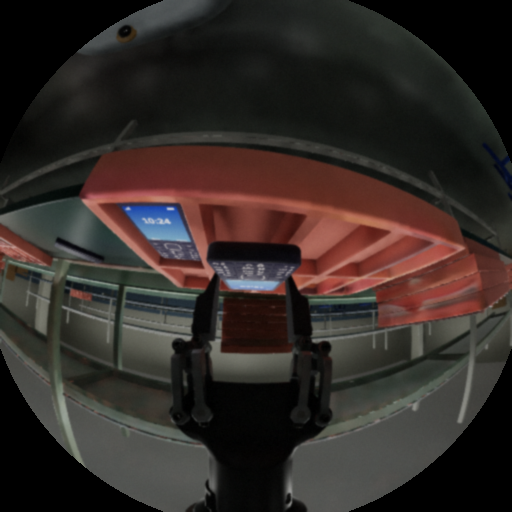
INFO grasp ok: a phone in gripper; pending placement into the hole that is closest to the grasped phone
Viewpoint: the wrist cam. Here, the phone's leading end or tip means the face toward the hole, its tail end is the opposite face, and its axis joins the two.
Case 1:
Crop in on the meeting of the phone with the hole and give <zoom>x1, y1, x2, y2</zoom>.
<zoom>180, 100, 390, 310</zoom>
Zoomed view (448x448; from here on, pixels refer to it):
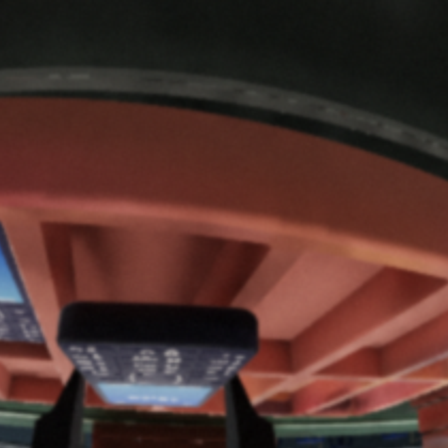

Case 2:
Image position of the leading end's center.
(155, 356)

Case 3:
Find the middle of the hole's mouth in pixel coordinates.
(137, 323)

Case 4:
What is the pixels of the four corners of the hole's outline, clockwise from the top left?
(40, 221), (273, 244), (181, 369), (72, 361)

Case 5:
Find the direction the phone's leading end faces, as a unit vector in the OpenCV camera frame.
[0.03, -0.95, 0.30]

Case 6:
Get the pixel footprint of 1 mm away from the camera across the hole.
0.8

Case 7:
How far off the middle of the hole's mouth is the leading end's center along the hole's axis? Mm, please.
13.7 mm

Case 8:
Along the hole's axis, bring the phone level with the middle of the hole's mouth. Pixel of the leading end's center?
(156, 326)

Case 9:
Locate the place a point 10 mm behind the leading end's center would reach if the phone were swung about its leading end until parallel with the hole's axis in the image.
(154, 380)

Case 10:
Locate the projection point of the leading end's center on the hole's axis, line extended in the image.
(135, 354)

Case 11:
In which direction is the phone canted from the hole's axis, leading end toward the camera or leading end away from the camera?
toward

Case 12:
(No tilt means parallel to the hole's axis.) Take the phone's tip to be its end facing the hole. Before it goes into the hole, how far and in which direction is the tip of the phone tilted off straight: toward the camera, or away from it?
3° toward the camera

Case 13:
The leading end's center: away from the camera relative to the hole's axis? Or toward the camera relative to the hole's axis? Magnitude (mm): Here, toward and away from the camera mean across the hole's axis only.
Unclear from this view: probably between 3.0 mm toward and 8.0 mm away. I'd look again from closer, or from another side.

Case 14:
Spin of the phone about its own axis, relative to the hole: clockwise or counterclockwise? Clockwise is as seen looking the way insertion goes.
counterclockwise

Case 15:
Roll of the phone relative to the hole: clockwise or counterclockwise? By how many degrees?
counterclockwise, 6 degrees
